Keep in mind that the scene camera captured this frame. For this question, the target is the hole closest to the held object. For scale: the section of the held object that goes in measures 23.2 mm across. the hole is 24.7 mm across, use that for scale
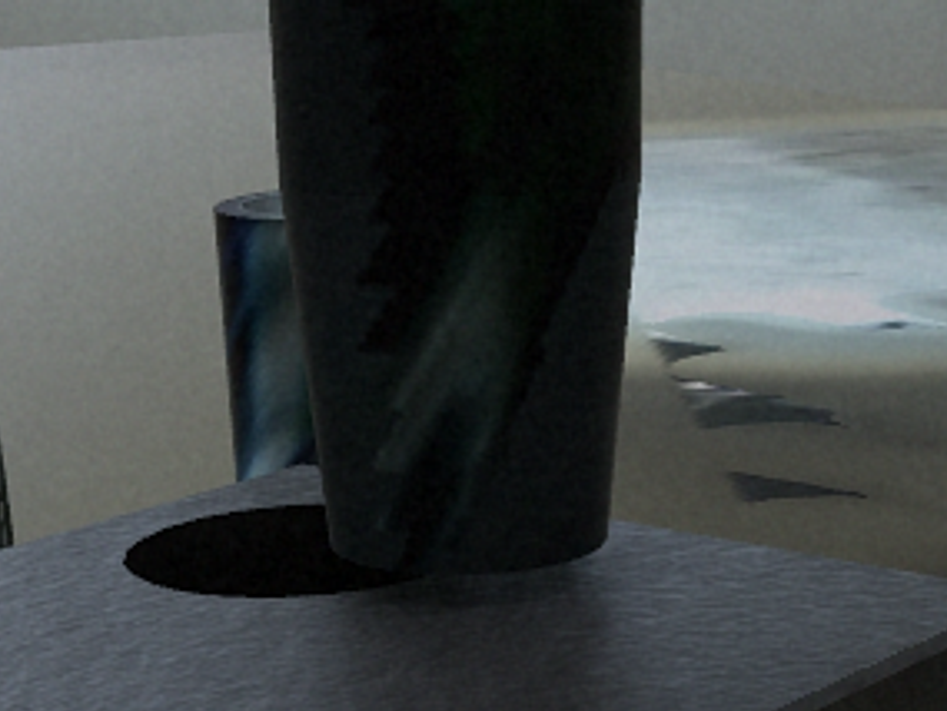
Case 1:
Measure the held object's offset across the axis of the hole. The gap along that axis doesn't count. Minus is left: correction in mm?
-11.7 mm
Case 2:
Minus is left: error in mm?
11.7 mm
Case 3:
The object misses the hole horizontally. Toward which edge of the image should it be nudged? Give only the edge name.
left
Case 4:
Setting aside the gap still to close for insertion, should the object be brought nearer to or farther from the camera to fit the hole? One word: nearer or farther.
farther
